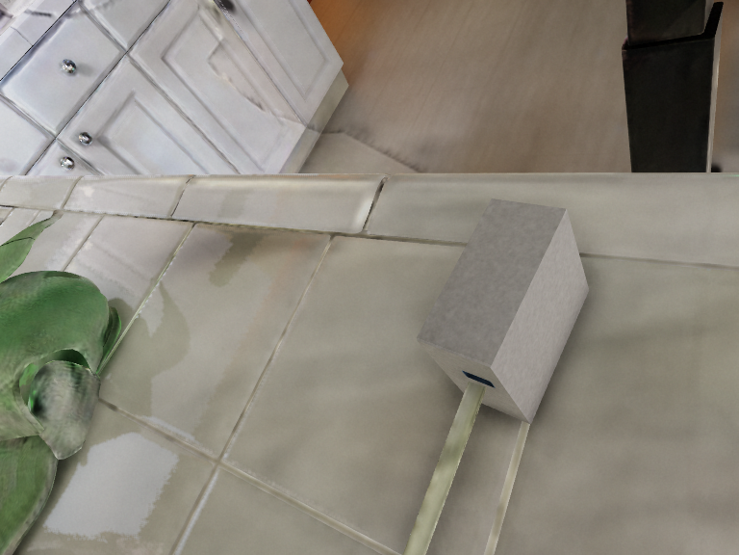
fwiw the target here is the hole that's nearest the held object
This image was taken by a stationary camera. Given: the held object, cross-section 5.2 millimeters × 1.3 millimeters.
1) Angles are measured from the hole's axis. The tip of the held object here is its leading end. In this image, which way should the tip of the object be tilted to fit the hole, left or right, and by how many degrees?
Right, 5 degrees
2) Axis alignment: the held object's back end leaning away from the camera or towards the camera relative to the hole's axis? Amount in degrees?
1 deg away
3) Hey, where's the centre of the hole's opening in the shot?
x=478, y=379
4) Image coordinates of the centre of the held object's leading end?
x=477, y=384
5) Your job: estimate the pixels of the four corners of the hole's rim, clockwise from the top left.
x=461, y=370, x=490, y=381, x=495, y=388, x=467, y=377
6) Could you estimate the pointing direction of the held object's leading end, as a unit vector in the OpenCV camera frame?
[0.41, -0.86, 0.30]
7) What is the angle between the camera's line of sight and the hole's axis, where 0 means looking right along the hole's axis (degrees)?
77
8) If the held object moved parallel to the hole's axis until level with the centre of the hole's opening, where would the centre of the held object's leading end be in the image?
x=479, y=380
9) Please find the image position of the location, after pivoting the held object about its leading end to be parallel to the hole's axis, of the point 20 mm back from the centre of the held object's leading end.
x=445, y=452
